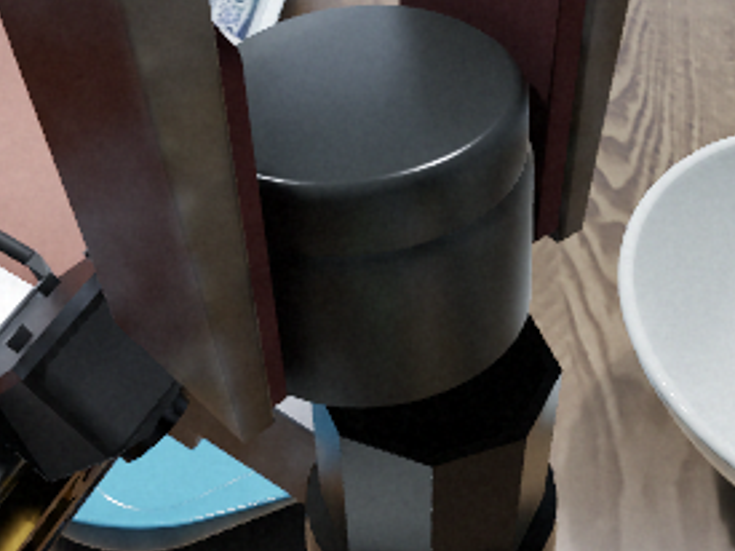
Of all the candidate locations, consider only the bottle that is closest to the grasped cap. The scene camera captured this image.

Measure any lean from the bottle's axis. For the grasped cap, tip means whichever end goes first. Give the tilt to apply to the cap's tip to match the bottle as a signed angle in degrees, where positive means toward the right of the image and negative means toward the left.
-3.5°
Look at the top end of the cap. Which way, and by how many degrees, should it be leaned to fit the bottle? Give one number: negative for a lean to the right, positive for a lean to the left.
-3.5°
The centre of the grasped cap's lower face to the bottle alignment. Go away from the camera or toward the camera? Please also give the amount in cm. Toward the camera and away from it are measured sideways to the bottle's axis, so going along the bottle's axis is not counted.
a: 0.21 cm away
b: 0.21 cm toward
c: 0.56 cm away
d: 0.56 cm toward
d
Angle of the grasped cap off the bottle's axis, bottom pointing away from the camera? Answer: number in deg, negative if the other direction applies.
-2.9
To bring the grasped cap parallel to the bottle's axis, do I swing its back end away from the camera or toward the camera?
Toward
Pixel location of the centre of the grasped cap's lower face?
(375, 294)
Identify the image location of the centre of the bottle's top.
(435, 366)
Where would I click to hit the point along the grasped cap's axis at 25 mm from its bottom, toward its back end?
(353, 101)
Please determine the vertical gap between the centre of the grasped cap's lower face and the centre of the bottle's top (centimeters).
0.52 cm
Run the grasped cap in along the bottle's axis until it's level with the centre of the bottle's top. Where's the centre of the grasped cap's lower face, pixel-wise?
(376, 327)
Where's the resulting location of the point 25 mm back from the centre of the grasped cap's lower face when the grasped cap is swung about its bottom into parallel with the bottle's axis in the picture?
(370, 109)
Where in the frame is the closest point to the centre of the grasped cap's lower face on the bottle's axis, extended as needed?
(436, 334)
